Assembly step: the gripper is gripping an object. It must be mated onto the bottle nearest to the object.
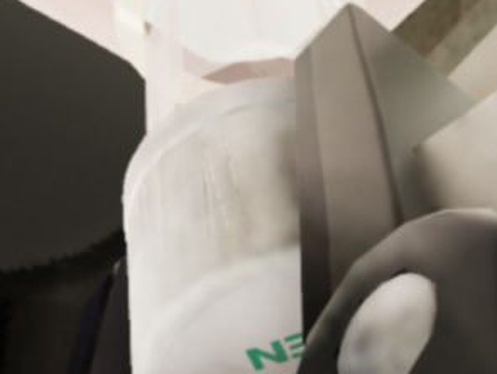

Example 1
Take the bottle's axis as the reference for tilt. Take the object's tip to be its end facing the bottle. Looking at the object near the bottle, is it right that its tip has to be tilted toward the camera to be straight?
Yes
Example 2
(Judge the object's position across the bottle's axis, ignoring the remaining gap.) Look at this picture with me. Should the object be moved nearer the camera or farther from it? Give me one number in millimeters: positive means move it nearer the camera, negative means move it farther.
+1.7 mm
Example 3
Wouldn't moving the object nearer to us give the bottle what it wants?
Yes
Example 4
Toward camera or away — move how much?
1.7 mm toward the camera.
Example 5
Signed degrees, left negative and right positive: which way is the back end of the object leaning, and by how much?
+2°
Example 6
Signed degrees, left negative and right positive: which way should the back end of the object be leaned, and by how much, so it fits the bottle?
-2°
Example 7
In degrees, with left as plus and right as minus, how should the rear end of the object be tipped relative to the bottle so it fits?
+2°
